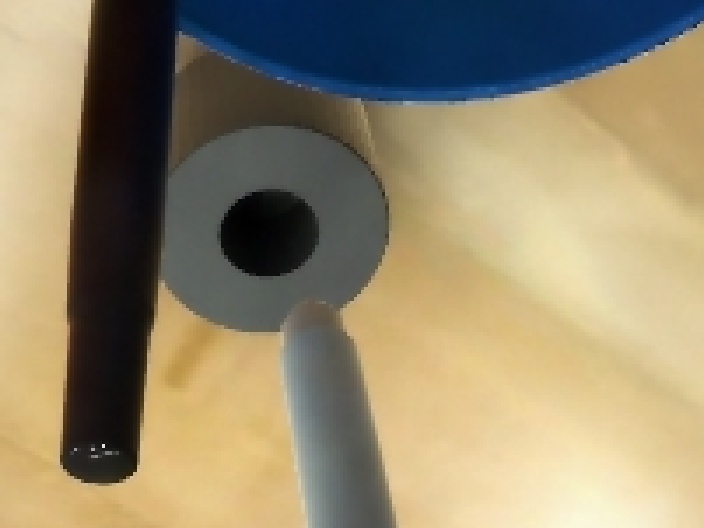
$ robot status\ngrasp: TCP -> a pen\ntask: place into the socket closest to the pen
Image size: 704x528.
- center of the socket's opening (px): (269,234)
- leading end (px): (307,299)
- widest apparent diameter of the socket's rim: 101 px
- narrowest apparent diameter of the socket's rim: 87 px
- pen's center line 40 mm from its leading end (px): (341,479)
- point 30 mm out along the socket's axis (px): (283,351)
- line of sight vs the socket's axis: 30°
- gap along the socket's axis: 15.7 mm
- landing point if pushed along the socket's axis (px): (298,240)
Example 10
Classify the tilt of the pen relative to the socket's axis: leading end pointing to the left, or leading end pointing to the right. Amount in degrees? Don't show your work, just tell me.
left, 1°
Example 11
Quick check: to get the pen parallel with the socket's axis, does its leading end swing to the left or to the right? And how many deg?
right, 1°
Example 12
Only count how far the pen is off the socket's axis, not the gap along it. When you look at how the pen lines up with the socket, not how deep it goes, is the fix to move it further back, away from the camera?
No
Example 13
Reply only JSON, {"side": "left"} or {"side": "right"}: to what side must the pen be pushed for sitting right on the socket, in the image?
{"side": "left"}
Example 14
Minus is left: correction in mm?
-4.1 mm
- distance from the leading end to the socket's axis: 4.5 mm
